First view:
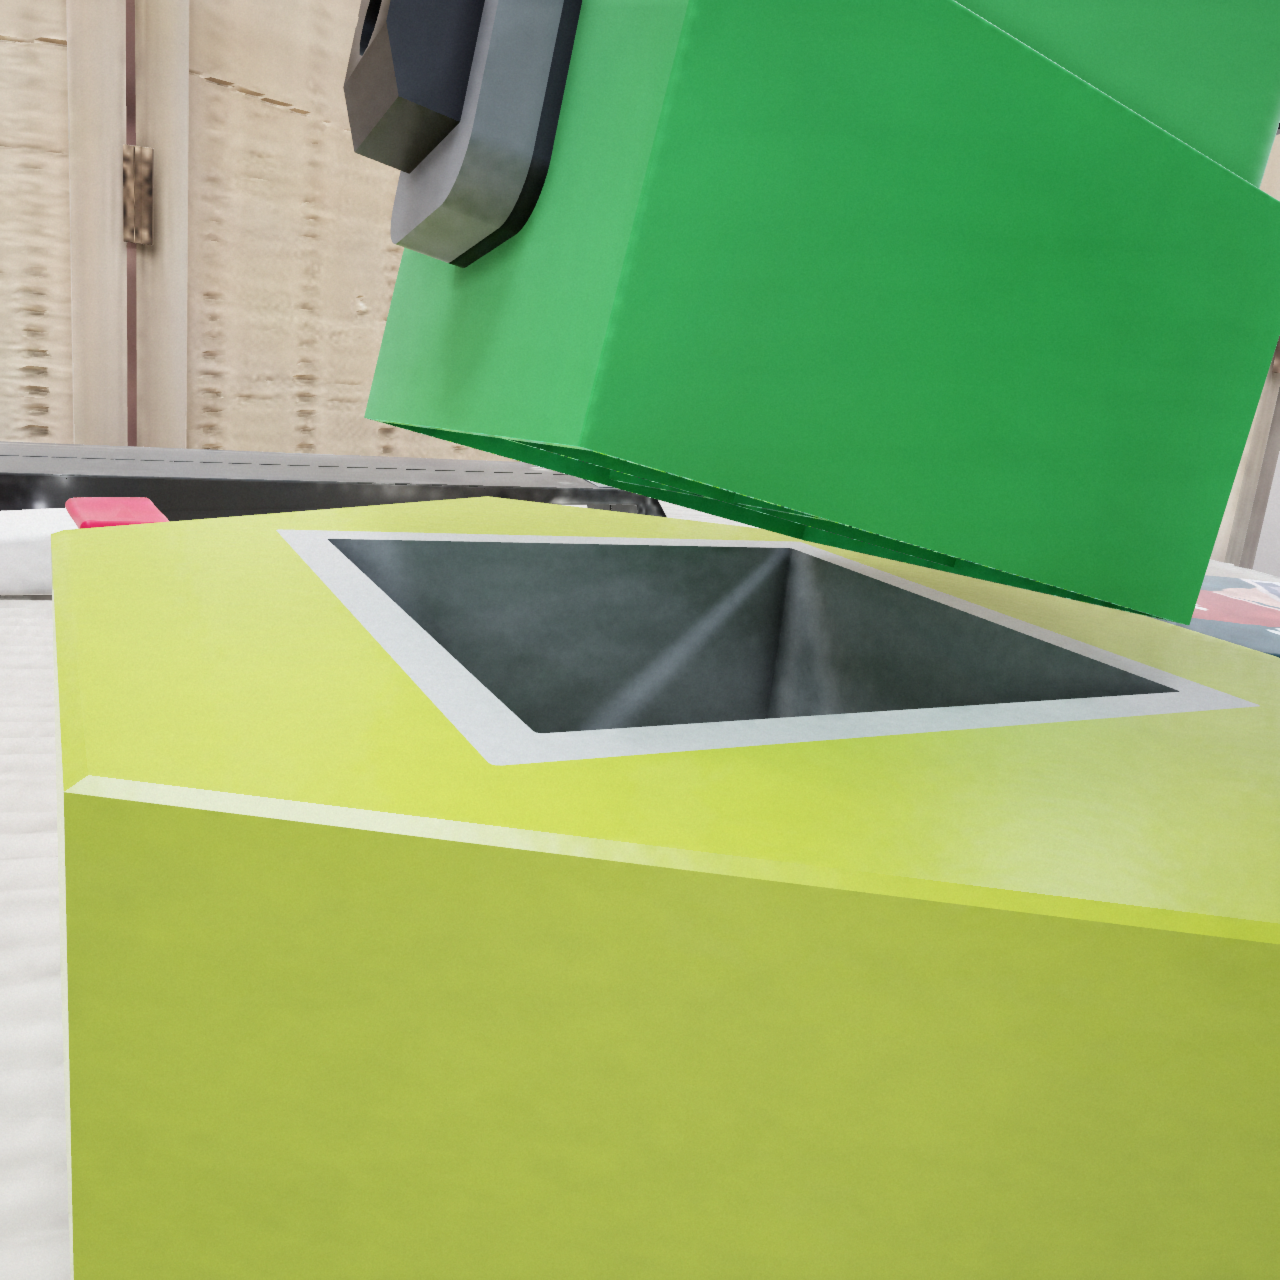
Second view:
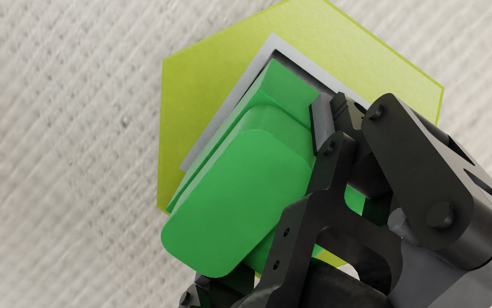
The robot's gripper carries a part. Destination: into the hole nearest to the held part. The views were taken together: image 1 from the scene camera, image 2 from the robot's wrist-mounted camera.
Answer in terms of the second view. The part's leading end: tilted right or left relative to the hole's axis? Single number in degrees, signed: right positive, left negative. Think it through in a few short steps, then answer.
Leading end at [287, 158]
50 mm back along its center line: [274, 225]
If it were straight, that would be at [282, 198]
The difference has a component of 8.5 px left
At about 2.97 px/mm, that's 8.5 / 2.97 = 2.9 mm
Its tail end leans asin(2.9 / 50) = 3° that way, so its leading end points right
So: 3
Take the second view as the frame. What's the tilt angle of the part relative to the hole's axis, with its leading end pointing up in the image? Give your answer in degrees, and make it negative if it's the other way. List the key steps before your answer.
Leading end at [287, 158]
50 mm back along its center line: [274, 225]
If it were straight, that would be at [282, 198]
The difference has a component of 28.5 px down in the image
At about 2.78 px/mm, that's 28.5 / 2.78 = 10.3 mm
Its tail end leans asin(10.3 / 50) = 12° that way, so its leading end points up in the image
So: 12
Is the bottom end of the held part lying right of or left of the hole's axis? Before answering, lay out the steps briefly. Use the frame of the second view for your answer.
Leading end at [287, 158], hole at [290, 151]
Gap along the axis ≈ 10.4 mm
Pushed straight in, it lands at [288, 151]
Its miss has a component of 2.4 px left
Scale that way ≈ 2.23 px/mm
Offset = 2.4 / 2.23 = 1.1 mm
So: left
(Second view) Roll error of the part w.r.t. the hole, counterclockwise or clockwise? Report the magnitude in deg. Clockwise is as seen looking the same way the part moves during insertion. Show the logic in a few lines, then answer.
Across its leading end, its midline runs from [228, 115] to [344, 199]
Matched to the hole, that would run from [227, 116] to [345, 197]
So it's rolled about 2° clockwise
So: clockwise, 2°
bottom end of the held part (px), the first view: [732, 510]
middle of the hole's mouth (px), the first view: [709, 607]
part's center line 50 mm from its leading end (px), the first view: [865, 12]
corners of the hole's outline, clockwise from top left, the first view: [325, 538], [790, 547], [1183, 692], [535, 733]
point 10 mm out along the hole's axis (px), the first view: [721, 512]
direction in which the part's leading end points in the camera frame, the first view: [-0.25, 0.96, 0.09]
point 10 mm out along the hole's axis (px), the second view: [290, 157]
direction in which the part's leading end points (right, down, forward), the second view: [0.17, -0.45, 0.88]
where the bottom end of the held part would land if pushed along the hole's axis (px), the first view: [719, 609]
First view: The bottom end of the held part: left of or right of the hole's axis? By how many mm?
right, 1.1 mm
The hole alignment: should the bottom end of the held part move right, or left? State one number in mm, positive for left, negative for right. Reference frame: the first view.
1.1
